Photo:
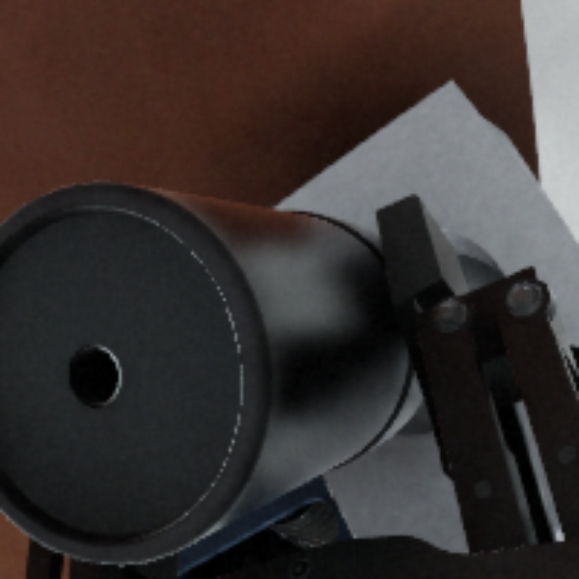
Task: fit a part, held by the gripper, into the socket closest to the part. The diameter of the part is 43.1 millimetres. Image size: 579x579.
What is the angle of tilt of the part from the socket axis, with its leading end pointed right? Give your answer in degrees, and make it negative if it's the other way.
-4
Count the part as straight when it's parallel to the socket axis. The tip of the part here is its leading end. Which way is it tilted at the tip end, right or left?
left
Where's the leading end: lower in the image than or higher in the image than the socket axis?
Lower
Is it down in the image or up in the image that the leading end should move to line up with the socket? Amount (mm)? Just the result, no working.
8 mm up
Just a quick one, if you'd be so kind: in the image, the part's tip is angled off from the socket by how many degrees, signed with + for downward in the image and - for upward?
-18°
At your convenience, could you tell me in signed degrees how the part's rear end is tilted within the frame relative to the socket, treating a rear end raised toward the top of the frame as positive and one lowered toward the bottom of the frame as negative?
-18°
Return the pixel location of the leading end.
[319, 339]
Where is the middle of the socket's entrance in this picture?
[410, 328]
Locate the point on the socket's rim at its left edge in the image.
[311, 340]
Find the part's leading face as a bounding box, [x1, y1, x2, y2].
[210, 218, 438, 458]
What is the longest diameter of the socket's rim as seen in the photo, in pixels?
215
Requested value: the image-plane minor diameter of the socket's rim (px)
197
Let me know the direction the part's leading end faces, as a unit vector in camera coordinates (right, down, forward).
[0.34, -0.13, 0.93]
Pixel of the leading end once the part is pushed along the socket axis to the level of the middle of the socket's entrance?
[373, 371]
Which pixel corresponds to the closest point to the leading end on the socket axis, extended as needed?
[361, 288]
